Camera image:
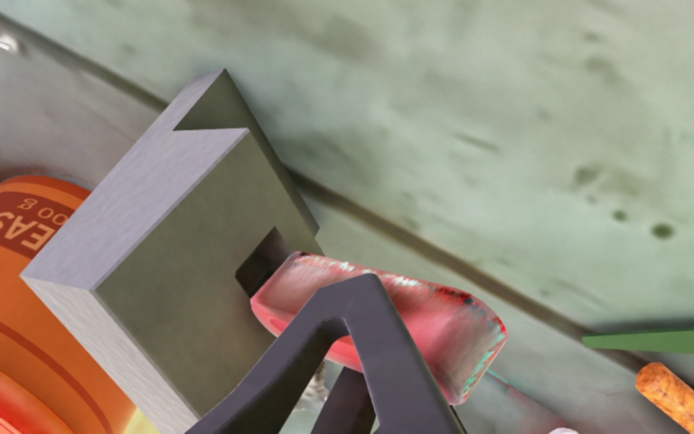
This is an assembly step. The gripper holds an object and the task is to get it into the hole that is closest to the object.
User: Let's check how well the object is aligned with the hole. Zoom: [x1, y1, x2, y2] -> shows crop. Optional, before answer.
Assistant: [180, 94, 520, 434]
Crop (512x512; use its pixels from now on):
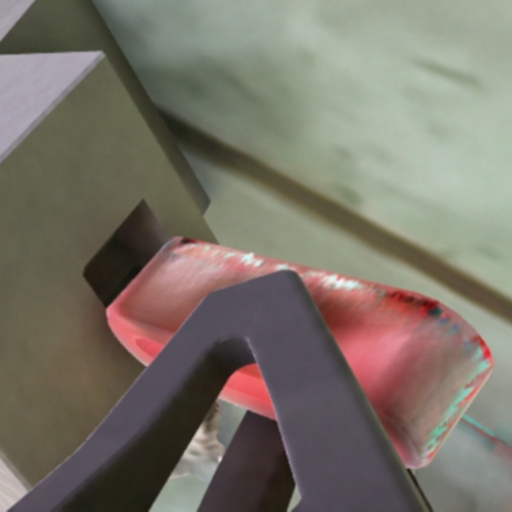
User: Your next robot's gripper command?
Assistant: Swing the object's tail end 5° toward the top of the picture and 5° to the far side, pivoting on its leading end. Move the object 4.3 mm toward the top of the picture. Then push it straight in.
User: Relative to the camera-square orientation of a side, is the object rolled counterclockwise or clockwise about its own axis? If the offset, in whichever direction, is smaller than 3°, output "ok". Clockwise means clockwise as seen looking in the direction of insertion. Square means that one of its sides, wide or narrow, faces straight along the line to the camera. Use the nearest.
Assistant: clockwise
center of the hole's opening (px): (138, 272)
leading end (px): (145, 300)
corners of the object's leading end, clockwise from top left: (162, 244), (190, 284), (127, 355), (97, 316)
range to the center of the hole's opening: 20.3 cm
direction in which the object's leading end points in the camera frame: [-0.66, -0.12, 0.74]
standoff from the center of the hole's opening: 2.7 mm
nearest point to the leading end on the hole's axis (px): (149, 274)
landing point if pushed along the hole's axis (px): (134, 298)
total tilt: 7°
